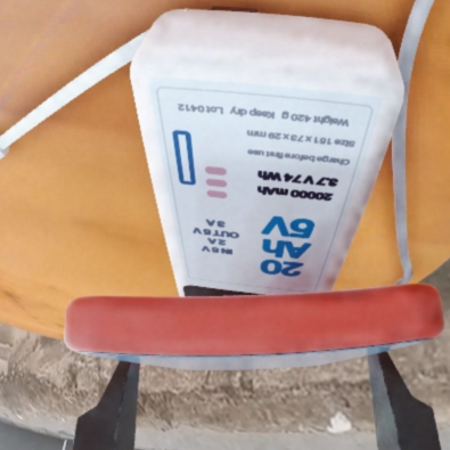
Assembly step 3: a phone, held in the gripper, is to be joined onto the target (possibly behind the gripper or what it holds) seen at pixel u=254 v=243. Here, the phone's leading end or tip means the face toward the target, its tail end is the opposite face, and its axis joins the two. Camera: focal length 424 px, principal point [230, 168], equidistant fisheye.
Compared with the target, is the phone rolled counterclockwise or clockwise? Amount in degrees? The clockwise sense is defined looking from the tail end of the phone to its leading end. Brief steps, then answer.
Across its leading end, its midline runs from [149, 336] to [356, 329]
Matched to the target, that would run from [148, 336] to [355, 329]
So it's rolled about 1° counterclockwise
Answer: counterclockwise, 1°
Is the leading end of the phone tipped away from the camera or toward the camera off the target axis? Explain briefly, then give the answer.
If it were straight, the phone would be seen about 70° from end-on
It's seen about 85° from end-on
Its tail end leans 85 - 70 = 15° away from the camera, so its leading end points toward the camera
Answer: toward
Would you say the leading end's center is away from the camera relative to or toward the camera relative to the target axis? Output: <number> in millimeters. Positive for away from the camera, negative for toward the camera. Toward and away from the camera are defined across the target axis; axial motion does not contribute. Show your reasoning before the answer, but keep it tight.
Leading end at [253, 336], target at [254, 243]
Gap along the axis ≈ 26.5 mm
Pushed straight on, it lands at [260, 274]
Its miss has a component of 29.1 px away from the camera
Scale that way ≈ 1.34 px/mm
Offset = 29.1 / 1.34 = 21.7 mm
Answer: 21.7
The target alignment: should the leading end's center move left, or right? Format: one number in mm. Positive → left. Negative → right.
3.9
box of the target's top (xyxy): [130, 64, 402, 326]
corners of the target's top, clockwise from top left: [130, 64], [402, 89], [313, 326], [184, 311]
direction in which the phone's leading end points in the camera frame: [-0.02, -0.88, 0.47]
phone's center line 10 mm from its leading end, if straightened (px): [249, 361]
